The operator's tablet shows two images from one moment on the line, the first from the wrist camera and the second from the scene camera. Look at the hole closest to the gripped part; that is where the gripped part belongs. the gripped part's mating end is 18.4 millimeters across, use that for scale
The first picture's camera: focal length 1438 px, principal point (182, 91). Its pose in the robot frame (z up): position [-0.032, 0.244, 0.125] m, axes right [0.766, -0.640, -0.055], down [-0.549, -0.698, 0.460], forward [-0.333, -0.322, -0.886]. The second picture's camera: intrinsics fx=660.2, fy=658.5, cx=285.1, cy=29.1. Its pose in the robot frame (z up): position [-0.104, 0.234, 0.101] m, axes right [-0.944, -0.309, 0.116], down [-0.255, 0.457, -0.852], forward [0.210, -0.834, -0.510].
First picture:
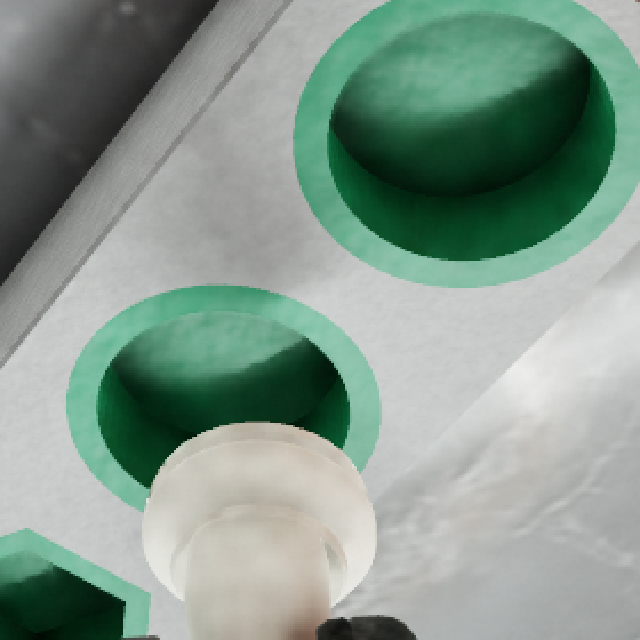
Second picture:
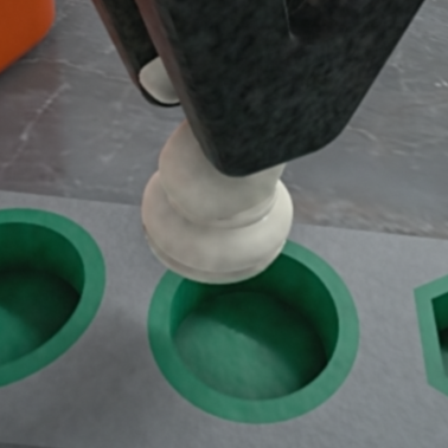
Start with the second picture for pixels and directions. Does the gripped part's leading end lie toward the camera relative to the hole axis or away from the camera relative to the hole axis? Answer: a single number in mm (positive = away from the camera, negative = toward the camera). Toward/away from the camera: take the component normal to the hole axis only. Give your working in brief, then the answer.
The second picture: leading end at (214, 230), hole at (255, 315)
The first picture: leading end at (258, 495), hole at (222, 414)
Let g be the gap along the axis, d the offset away from the second picture's camera, and s the offset to the right in the second picture
s ≈ -6.6 mm
In the second picture it looks 9.1 mm out along the axis: 0.58 g + 0.81 d + 0.05 s = 9.1
In the first picture it looks 3.2 mm across the axis (right is positive): 0.84 d - 0.54 s = 3.2
Solving: g = 16.9 mm, d = -0.4 mm
Answer: -0.4
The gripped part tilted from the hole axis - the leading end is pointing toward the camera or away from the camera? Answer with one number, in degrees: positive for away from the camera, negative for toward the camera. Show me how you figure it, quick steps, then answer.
If it were straight, the gripped part would be seen about 42° from end-on
It's seen about 45° from end-on
Its rear end leans 45 - 42 = 3° away from the camera, so its leading end points toward the camera
Answer: -3
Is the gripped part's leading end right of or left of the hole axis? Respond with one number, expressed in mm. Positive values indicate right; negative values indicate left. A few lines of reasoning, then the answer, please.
Leading end at (214, 230), hole at (255, 315)
Gap along the axis ≈ 16.6 mm
Pushed straight in, it lands at (207, 313)
Its miss has a component of 47.8 px left
Scale that way ≈ 7.2 px/mm
Offset = 47.8 / 7.2 = 6.6 mm
Answer: -6.6
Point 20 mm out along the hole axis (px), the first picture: (215, 577)
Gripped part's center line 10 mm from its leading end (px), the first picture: (258, 596)
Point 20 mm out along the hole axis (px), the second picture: (270, 214)
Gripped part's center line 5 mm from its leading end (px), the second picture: (219, 200)
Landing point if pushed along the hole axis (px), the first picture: (260, 366)
